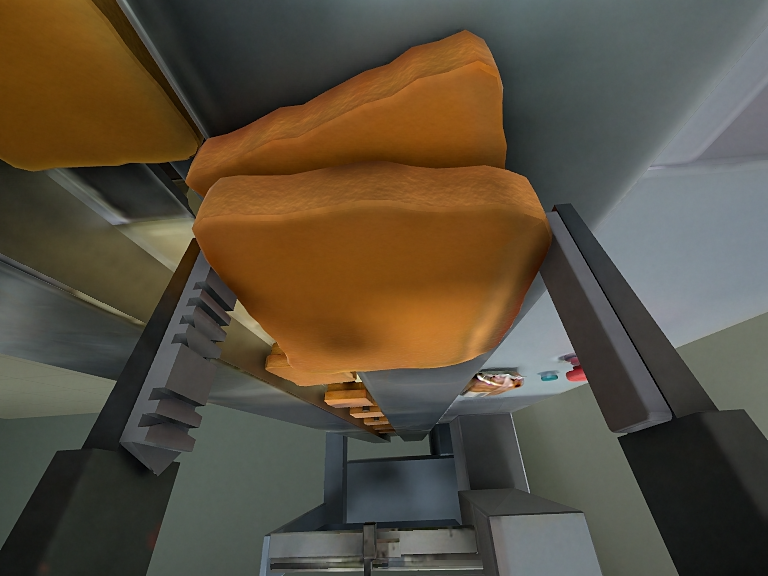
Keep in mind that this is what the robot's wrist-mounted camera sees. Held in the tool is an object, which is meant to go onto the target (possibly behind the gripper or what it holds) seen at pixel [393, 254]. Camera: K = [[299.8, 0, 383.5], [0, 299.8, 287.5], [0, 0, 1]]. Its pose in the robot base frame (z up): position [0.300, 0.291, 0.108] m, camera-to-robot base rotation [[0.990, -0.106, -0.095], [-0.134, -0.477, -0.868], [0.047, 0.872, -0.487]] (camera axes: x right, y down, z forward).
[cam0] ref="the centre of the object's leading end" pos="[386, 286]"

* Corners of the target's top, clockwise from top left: [175, 181], [516, 41], [511, 294], [353, 324]
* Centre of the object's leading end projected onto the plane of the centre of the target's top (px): [385, 271]
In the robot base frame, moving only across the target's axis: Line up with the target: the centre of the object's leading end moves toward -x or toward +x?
+x
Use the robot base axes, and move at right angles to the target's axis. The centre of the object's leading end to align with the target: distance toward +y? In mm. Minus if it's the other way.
9
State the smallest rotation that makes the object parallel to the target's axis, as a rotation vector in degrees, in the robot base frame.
[4, -1, 0]
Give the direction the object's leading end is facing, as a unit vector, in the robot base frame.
[-0.01, -0.06, -1.00]
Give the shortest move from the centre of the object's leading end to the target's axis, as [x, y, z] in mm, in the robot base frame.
[3.7, 9.4, 0.0]
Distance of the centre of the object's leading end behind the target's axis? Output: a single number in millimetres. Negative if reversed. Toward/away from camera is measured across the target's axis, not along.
10
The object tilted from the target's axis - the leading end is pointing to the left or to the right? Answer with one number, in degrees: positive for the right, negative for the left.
0
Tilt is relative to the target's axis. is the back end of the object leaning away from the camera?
no
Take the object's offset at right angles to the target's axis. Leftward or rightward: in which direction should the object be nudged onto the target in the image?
Rightward
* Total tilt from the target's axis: 4°
